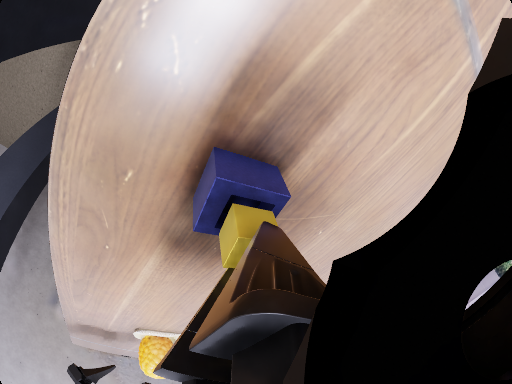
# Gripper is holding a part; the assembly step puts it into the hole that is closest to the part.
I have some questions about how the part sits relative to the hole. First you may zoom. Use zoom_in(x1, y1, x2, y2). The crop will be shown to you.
zoom_in(180, 170, 300, 290)
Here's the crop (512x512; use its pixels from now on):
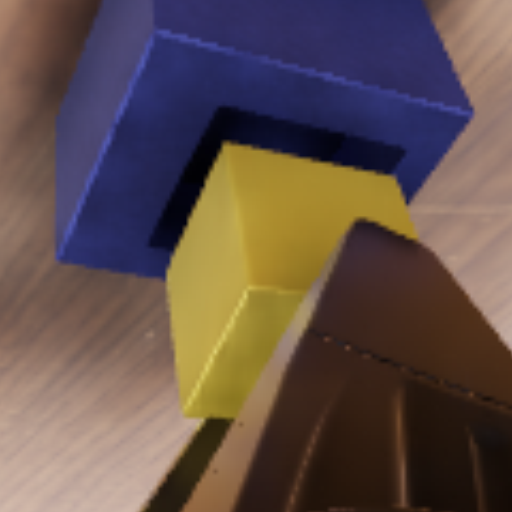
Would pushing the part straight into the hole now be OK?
No. Tilt the part's rear end 4.3° away from the camera, pivoting on its leading end. Turn it 2.2° clockwise, as seen from its rear end. Then push it straight in.
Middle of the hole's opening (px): (273, 199)
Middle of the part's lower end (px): (278, 225)
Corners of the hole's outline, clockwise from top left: (218, 104), (408, 148), (318, 275), (145, 246)
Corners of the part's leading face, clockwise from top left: (223, 139), (397, 175), (324, 296), (164, 272)
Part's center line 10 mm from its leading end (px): (290, 279)
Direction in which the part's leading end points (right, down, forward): [-0.19, -0.59, 0.78]
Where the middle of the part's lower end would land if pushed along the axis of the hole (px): (273, 200)
